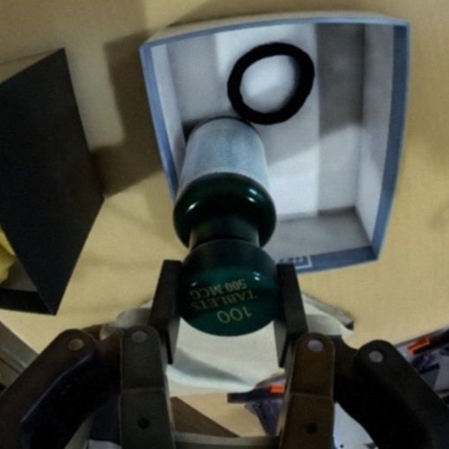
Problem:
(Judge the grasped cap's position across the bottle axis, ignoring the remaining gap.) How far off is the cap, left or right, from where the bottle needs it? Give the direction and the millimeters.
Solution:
1.7 mm right
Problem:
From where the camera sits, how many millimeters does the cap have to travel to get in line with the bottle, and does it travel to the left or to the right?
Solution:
1.7 mm, to the left
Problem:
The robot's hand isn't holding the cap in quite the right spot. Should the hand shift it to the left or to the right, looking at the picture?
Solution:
It should shift it to the left.
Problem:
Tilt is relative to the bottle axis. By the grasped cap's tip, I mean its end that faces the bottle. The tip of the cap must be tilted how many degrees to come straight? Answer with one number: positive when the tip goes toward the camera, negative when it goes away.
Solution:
+4°
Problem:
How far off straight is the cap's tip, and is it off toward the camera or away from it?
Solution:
4°, away from the camera
